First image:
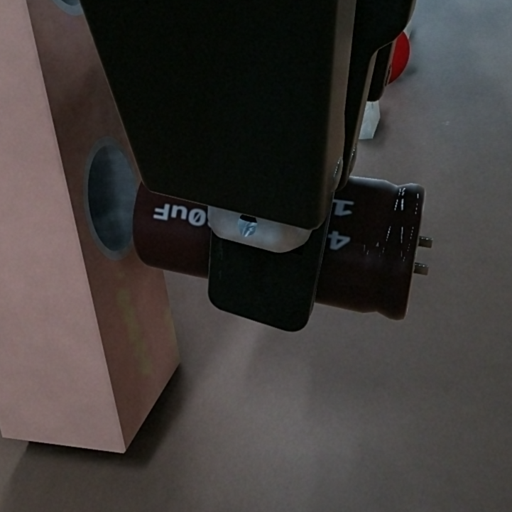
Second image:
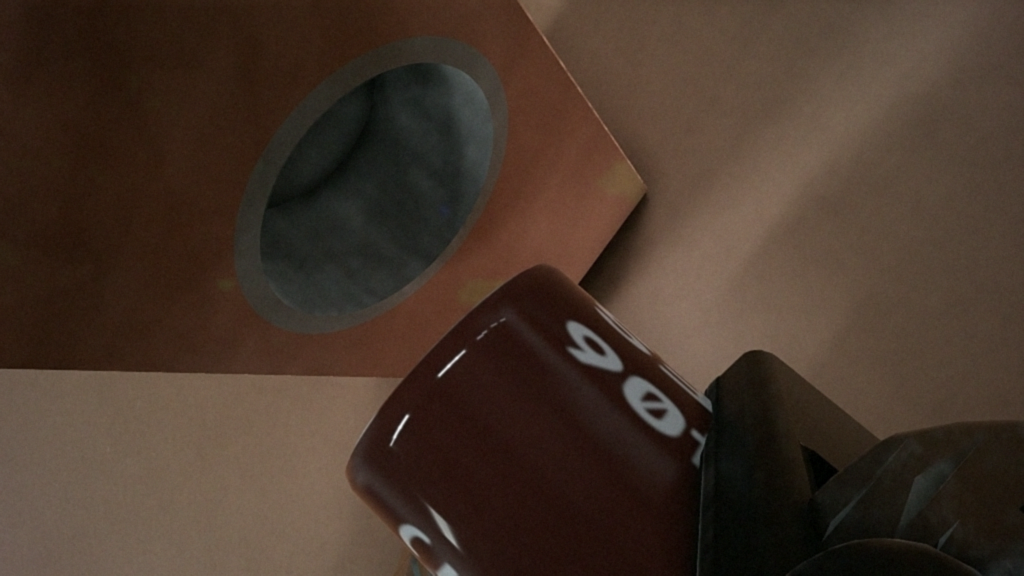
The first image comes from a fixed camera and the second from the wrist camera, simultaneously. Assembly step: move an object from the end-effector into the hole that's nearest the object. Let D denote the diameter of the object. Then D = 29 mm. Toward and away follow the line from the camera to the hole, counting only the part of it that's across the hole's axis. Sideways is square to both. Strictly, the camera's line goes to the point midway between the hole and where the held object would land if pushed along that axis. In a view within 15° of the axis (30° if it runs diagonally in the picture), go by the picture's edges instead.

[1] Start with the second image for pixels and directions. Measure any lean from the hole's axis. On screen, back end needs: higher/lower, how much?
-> Higher, 2°
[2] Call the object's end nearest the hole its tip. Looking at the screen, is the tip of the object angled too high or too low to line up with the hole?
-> Too high
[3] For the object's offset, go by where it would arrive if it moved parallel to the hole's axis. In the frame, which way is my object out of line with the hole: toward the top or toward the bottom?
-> bottom
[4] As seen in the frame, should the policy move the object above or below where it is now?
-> Above
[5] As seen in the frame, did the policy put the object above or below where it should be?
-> Below
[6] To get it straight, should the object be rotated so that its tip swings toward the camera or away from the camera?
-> Away from the camera
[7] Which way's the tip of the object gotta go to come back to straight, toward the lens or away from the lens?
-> Away
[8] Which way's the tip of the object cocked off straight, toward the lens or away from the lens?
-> Toward
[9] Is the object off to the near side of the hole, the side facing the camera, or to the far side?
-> far
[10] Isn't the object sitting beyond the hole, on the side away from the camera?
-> Yes
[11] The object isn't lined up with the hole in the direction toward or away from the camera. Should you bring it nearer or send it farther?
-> Nearer
